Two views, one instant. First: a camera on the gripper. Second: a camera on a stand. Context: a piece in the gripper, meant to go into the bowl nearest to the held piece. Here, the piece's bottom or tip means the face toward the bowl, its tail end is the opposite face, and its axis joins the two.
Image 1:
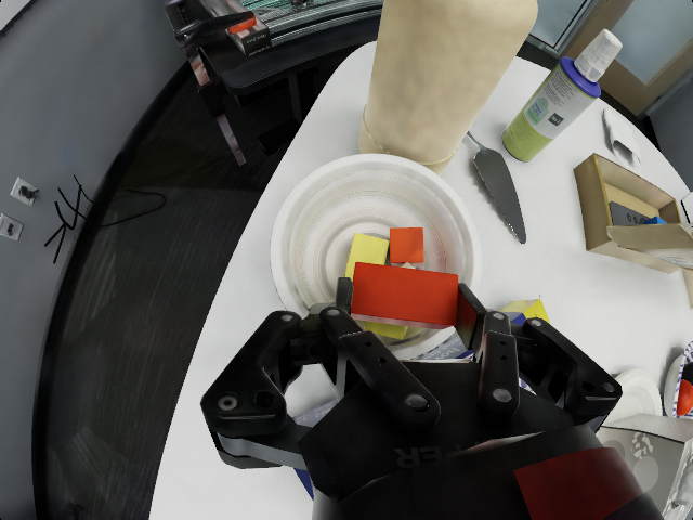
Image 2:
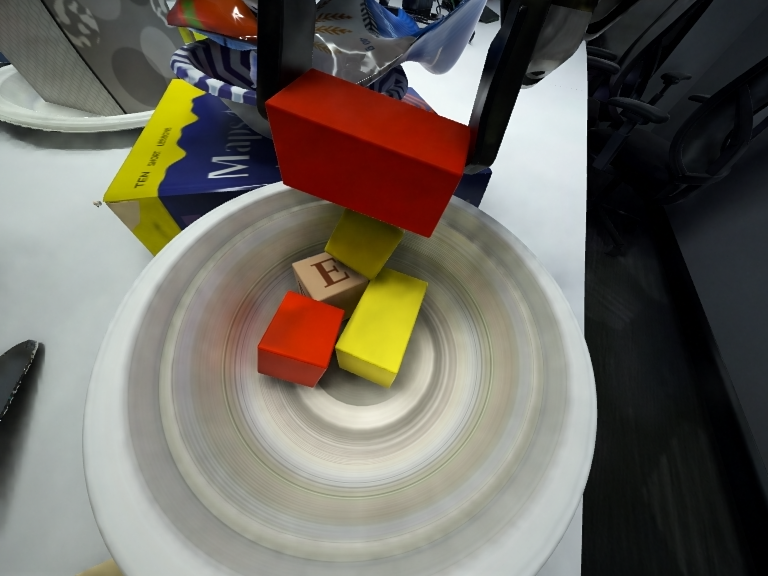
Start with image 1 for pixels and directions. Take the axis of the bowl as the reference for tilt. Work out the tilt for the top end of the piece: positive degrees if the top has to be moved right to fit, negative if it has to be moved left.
+5°
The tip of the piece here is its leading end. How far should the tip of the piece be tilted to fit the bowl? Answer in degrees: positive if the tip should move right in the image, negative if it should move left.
-5°
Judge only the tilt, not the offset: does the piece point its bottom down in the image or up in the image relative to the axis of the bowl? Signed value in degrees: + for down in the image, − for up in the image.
5
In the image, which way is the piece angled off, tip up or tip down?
Tip down
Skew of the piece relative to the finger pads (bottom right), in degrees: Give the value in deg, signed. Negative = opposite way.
4
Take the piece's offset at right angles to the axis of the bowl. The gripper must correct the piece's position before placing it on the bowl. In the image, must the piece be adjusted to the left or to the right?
To the left
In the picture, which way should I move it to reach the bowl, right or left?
left
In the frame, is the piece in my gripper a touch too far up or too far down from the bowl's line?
down
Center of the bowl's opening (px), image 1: (382, 247)
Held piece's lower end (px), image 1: (399, 302)
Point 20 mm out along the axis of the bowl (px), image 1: (388, 238)
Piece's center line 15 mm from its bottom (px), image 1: (402, 297)
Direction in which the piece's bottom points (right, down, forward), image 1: [0.04, 0.33, 0.94]
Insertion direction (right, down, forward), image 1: [-0.06, 0.24, 0.97]
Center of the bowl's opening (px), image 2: (366, 291)
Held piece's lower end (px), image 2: (368, 189)
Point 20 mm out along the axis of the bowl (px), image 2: (369, 253)
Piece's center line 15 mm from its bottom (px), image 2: (373, 153)
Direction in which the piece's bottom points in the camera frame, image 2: [-0.17, 0.47, 0.87]
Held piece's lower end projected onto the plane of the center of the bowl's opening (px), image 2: (367, 218)
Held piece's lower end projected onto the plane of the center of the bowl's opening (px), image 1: (394, 304)
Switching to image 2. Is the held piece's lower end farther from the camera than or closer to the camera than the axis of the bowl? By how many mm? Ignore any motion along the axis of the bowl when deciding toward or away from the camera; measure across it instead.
39.9 mm farther
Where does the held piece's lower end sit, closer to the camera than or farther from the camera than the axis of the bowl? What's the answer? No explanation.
Farther
